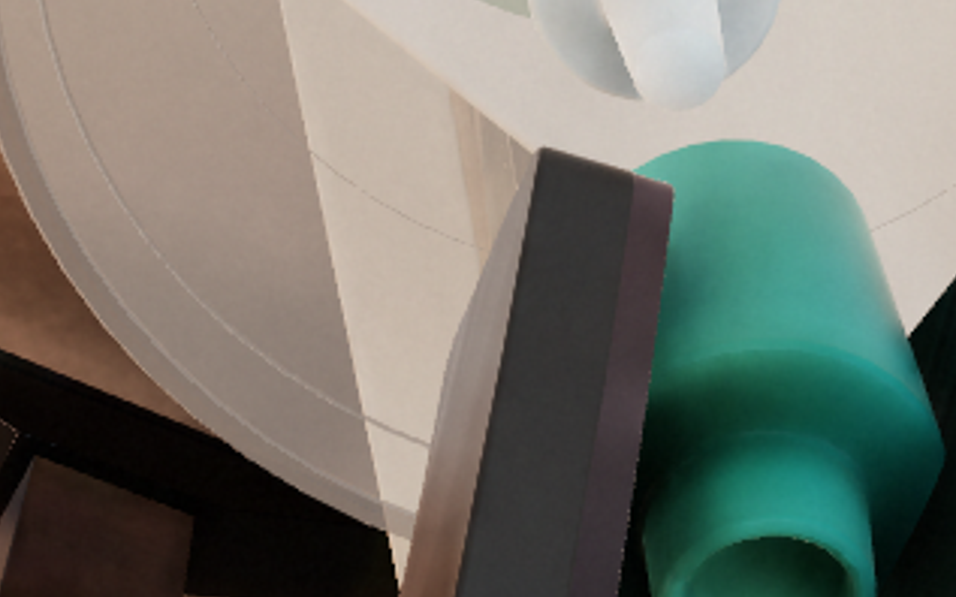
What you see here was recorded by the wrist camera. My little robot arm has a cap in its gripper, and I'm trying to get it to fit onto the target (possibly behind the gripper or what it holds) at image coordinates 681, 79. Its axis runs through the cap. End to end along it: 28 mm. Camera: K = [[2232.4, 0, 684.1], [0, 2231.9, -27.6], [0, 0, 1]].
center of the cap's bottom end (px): (716, 271)
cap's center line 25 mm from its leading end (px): (760, 571)
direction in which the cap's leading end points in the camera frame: [-0.07, -0.44, 0.90]
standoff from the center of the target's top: 17.9 mm
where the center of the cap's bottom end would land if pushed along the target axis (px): (684, 132)
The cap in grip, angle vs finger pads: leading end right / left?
left
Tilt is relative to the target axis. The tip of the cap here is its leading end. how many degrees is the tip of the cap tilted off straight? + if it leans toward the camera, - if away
+3°
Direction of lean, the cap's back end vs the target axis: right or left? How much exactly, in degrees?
left, 3 degrees
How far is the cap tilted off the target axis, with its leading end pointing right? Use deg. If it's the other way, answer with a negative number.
3
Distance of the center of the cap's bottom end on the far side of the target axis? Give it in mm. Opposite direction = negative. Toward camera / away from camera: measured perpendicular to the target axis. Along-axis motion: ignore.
3.7
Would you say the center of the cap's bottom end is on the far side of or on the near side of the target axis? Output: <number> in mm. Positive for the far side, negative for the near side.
3.7
